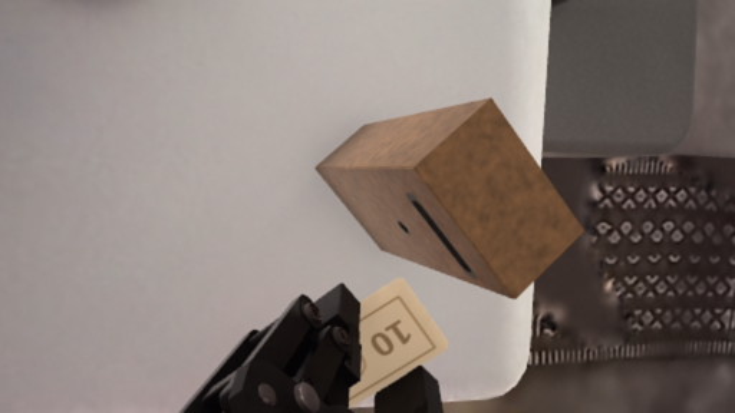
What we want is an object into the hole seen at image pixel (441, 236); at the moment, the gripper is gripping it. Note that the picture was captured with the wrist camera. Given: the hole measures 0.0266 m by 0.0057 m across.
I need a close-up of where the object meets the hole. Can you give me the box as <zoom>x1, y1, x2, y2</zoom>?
<zoom>300, 100, 600, 400</zoom>
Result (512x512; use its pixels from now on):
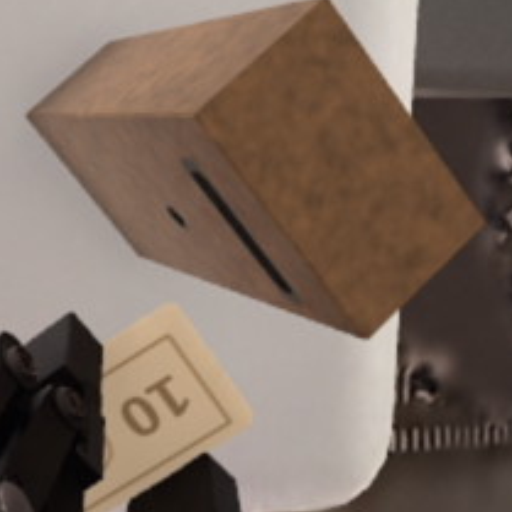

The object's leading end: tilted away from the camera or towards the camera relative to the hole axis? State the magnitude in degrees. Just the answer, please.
towards, 17 deg

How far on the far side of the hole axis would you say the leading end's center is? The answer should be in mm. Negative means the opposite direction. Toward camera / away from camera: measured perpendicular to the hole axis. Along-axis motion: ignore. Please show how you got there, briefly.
Leading end at (216, 360), hole at (242, 233)
Gap along the axis ≈ 16.2 mm
Pushed straight in, it lands at (285, 294)
Its miss has a component of 11.4 px away from the camera
Scale that way ≈ 1.51 px/mm
Offset = 11.4 / 1.51 = 7.5 mm
=> 7.5

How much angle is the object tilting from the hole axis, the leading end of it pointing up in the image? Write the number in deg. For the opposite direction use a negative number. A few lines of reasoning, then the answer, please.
Leading end at (216, 360)
20 mm back along its center line: (115, 423)
If it were straight, that would be at (127, 446)
The difference has a component of 24.3 px up in the image
At about 6.2 px/mm, that's 24.3 / 6.2 = 3.9 mm
Its rear end leans asin(3.9 / 20) = 11° that way, so its leading end points down in the image
=> -11
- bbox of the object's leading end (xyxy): [173, 296, 258, 424]
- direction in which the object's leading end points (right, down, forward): [0.83, -0.54, -0.11]
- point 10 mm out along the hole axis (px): (198, 274)
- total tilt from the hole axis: 20 deg
